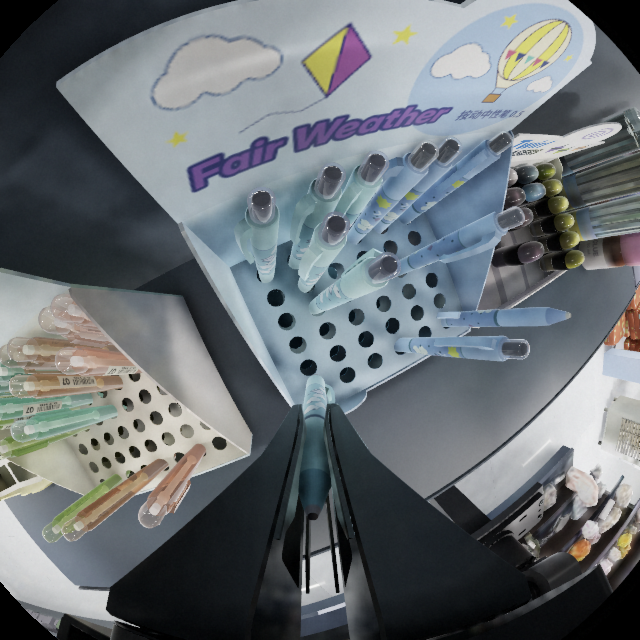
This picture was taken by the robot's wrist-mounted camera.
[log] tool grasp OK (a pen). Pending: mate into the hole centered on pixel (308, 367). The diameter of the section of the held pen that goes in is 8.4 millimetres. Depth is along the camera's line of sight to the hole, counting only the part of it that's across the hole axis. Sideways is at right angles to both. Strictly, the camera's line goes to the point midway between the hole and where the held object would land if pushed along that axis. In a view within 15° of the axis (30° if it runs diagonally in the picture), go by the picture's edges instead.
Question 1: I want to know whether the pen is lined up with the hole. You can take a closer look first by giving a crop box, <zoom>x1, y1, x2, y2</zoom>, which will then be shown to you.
<zoom>270, 310, 370, 410</zoom>
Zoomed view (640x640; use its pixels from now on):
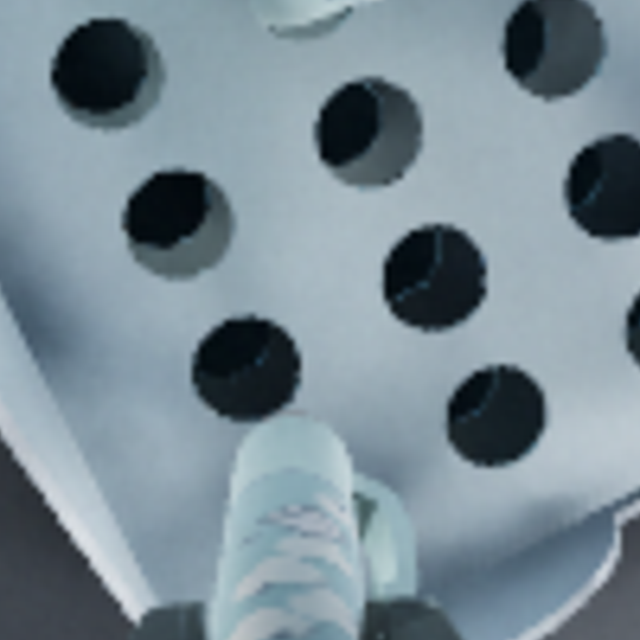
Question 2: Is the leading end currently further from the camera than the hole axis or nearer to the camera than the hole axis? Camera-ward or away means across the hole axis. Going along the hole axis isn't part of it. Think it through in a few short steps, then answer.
Leading end at (293, 444), hole at (247, 370)
Gap along the axis ≈ 1.7 mm
Pushed straight in, it lands at (290, 440)
Its miss has a component of 82.6 px further from the camera
Scale that way ≈ 9.1 px/mm
Offset = 82.6 / 9.1 = 9.1 mm
=> further
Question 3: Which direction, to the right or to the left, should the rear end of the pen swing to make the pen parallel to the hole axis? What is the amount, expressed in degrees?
6 deg right
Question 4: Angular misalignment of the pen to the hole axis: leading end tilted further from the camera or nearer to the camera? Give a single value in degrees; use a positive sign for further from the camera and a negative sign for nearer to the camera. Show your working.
Leading end at (293, 444)
50 mm back along its center line: (289, 575)
If it were straight, that would be at (381, 607)
The difference has a component of 68.7 px nearer to the camera
At about 11.69 px/mm, that's 68.7 / 11.69 = 5.9 mm
Its rear end leans asin(5.9 / 50) = 7° that way, so its leading end points further from the camera
=> 7
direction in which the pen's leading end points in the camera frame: [-0.01, 0.00, 1.00]
